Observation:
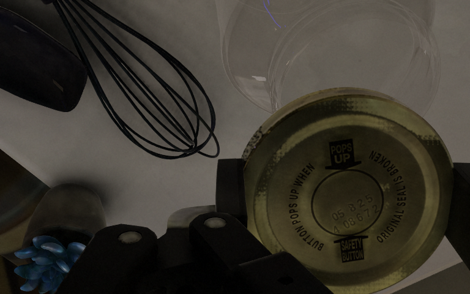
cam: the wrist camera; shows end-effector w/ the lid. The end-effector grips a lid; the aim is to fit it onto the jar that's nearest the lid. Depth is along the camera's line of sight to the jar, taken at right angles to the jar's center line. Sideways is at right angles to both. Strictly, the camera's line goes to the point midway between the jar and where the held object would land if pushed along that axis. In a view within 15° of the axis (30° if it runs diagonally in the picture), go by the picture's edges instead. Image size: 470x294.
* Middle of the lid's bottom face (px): (339, 189)
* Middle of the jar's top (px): (359, 93)
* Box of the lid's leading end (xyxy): [234, 86, 442, 281]
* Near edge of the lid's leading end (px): (291, 100)
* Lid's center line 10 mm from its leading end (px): (346, 202)
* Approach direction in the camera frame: [-0.13, -0.63, 0.76]
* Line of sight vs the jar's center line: 39°
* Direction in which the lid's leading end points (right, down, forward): [-0.03, -0.31, 0.95]
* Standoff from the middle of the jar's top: 34.2 mm
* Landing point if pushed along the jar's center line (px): (312, 124)
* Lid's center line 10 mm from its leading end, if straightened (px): (348, 213)
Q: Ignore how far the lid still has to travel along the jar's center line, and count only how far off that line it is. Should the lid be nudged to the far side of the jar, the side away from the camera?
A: No
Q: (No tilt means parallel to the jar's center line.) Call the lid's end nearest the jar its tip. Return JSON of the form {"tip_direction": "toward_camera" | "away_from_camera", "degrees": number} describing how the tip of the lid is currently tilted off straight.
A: {"tip_direction": "away_from_camera", "degrees": 22}
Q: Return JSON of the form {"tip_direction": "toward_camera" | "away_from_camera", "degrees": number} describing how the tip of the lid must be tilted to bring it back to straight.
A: {"tip_direction": "toward_camera", "degrees": 22}
